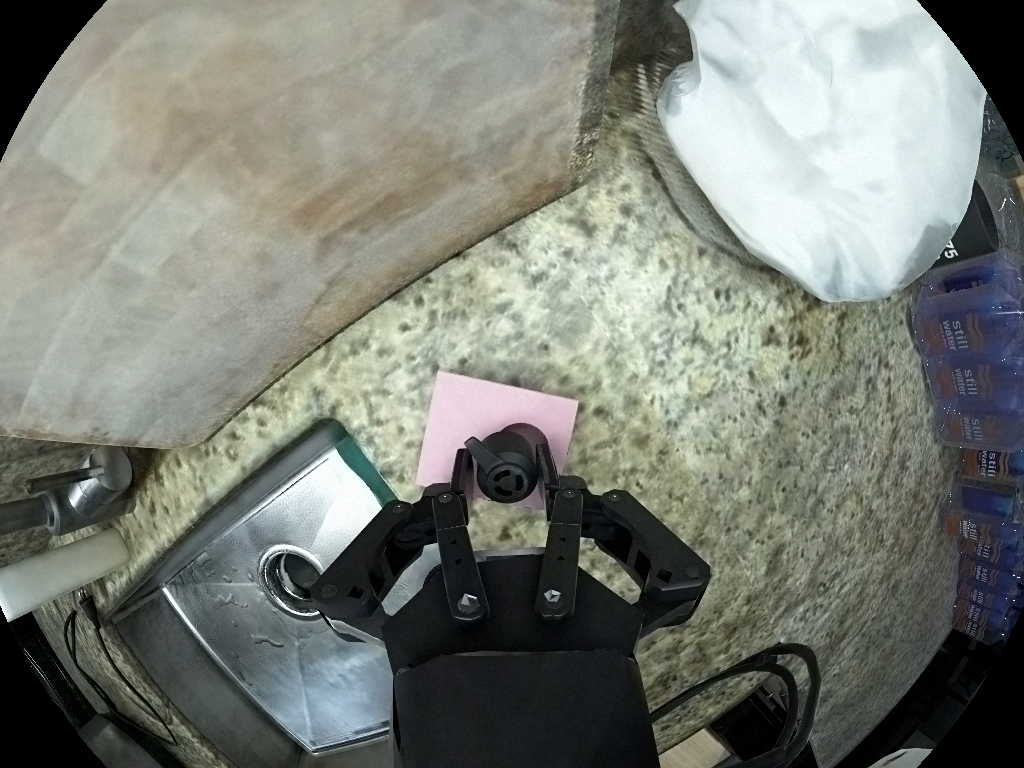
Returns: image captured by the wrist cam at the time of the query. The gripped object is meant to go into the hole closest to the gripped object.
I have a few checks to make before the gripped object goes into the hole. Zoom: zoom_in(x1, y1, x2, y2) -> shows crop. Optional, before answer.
zoom_in(420, 370, 600, 550)
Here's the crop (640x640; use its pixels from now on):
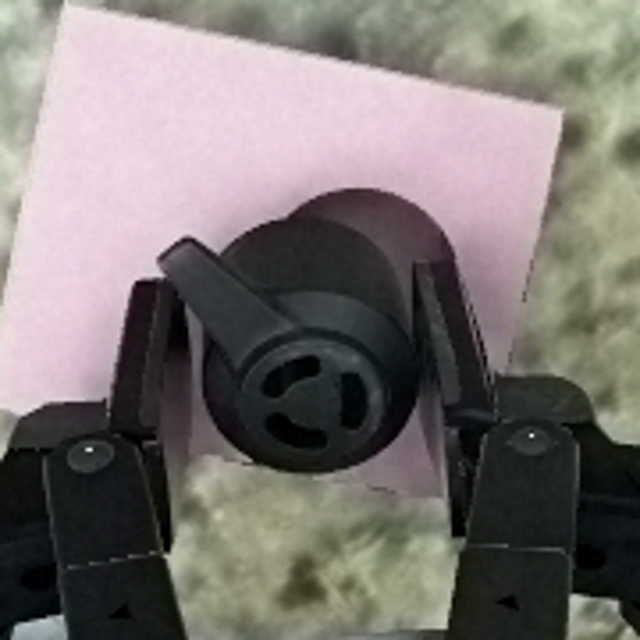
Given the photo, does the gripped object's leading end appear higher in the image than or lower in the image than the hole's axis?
lower
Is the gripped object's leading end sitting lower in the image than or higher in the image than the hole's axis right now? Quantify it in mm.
lower, 2.3 mm
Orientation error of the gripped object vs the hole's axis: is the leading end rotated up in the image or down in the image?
up
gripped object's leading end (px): (302, 306)
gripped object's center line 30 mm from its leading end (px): (316, 398)
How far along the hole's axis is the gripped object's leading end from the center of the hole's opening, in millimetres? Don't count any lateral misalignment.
Can't tell exactly when looking along the axis: roughly 0 to 21 mm. A side view would settle it.
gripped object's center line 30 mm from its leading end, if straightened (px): (310, 345)
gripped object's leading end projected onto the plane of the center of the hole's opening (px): (301, 299)
